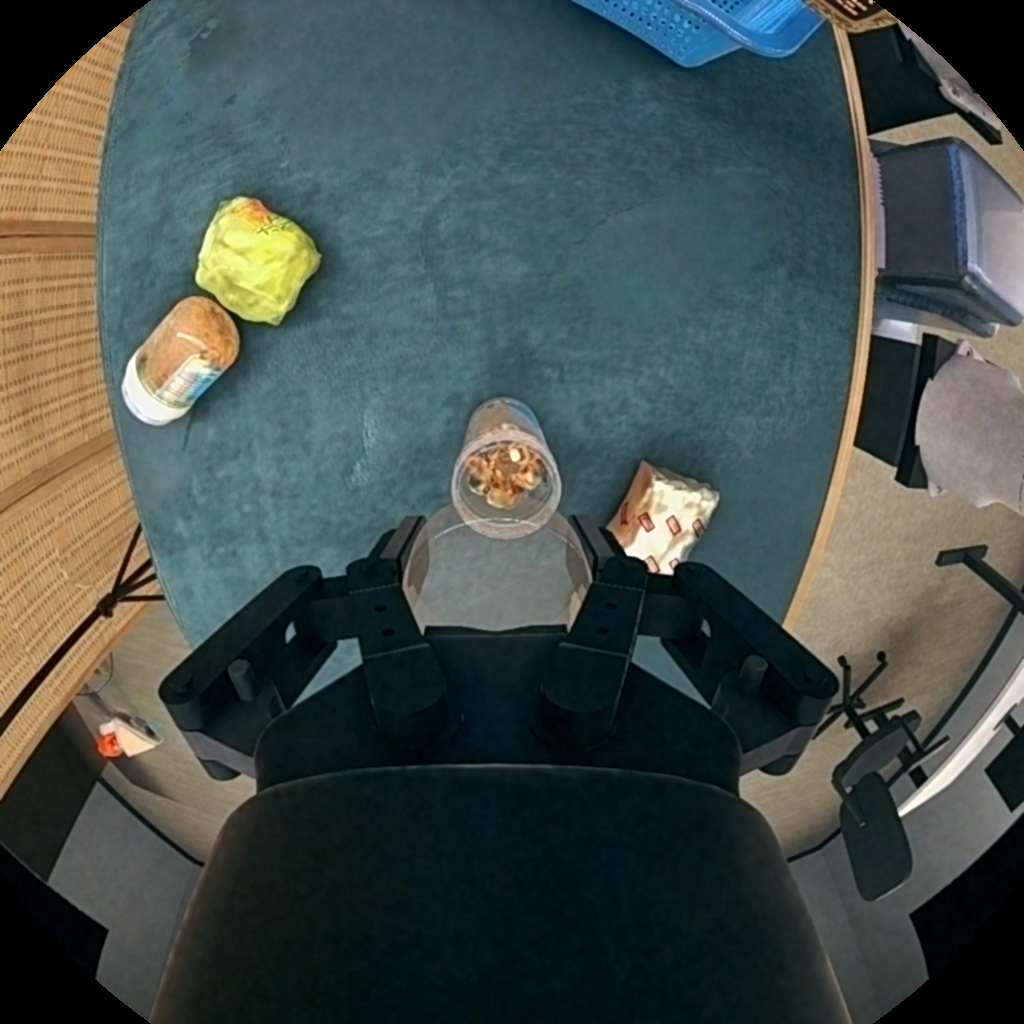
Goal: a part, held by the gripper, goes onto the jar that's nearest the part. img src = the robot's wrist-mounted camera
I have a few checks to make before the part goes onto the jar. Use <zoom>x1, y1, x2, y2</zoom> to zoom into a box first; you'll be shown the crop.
<zoom>190, 280, 620, 710</zoom>
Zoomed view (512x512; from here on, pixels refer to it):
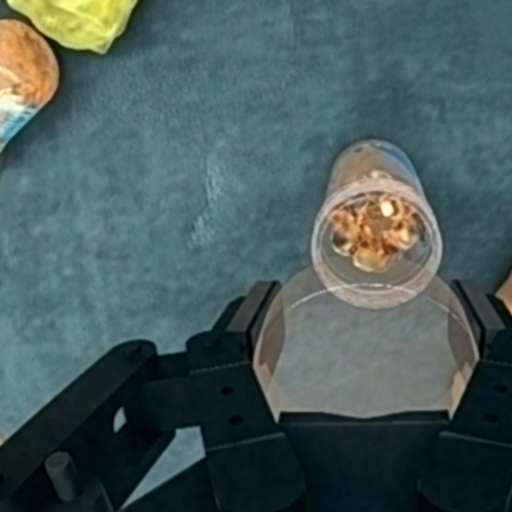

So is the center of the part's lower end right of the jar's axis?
No

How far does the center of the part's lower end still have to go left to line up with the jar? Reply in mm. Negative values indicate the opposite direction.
-4.4

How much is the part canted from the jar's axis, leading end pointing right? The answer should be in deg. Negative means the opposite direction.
0

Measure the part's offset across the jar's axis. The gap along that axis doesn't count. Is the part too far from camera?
No
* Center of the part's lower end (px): (366, 348)
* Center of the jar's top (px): (376, 251)
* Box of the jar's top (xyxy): [311, 187, 442, 308]
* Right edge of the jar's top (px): (442, 249)
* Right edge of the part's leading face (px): (469, 344)
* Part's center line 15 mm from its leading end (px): (366, 384)
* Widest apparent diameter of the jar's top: 131 px
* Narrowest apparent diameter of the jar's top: 120 px
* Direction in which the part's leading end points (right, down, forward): [-0.04, -0.44, 0.90]
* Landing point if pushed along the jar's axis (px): (365, 231)
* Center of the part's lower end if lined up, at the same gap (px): (383, 376)
